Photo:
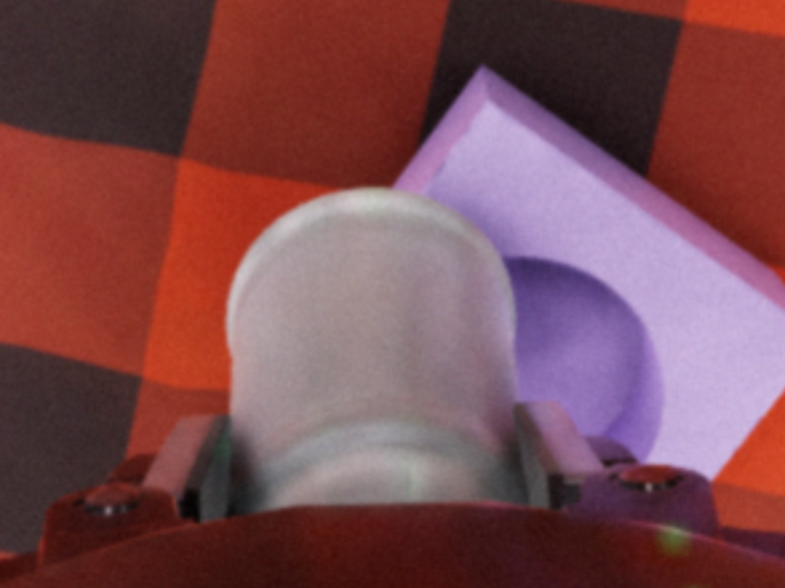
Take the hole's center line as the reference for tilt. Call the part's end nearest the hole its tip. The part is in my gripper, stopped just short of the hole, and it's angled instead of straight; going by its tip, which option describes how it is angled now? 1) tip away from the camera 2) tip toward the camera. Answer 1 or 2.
2

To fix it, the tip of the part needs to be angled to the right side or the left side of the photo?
It needs to be angled to the right side.

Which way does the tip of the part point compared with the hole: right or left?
Left

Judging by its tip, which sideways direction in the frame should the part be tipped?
Right

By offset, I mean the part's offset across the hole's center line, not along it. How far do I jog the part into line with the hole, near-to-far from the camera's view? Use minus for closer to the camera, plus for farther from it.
+15.2 mm

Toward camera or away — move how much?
15.2 mm away from the camera.

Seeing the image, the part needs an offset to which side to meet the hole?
The right

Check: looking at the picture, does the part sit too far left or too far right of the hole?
Too far left
